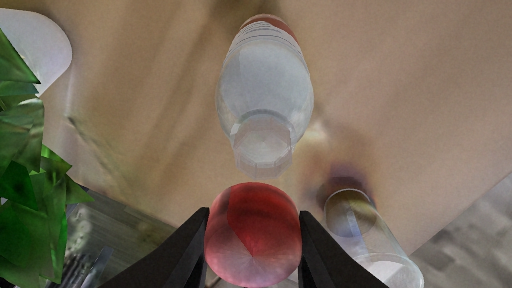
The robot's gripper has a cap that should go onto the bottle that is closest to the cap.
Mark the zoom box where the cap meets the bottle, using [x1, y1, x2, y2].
[120, 98, 310, 288]
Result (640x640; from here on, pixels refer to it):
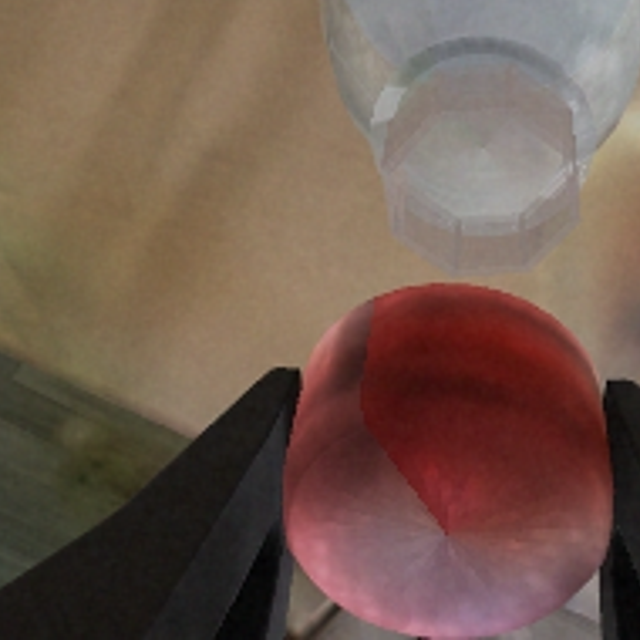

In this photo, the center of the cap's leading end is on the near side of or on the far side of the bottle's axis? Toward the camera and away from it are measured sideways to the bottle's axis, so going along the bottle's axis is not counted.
far side

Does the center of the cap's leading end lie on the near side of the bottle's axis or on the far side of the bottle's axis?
far side

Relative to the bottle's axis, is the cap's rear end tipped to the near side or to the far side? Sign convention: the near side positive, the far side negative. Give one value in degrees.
1

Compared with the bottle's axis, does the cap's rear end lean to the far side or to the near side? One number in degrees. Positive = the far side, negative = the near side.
-1

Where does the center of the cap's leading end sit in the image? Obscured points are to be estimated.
[452, 408]

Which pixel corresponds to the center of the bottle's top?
[480, 196]

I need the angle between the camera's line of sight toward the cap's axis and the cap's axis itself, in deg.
42°

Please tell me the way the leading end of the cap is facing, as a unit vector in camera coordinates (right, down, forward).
[0.02, -0.48, 0.88]

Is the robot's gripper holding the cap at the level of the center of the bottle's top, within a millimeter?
no

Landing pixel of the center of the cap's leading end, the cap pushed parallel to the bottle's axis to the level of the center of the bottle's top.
[459, 233]

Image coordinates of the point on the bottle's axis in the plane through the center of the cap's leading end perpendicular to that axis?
[478, 365]

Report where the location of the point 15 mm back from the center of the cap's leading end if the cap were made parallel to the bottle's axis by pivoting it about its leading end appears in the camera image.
[447, 517]
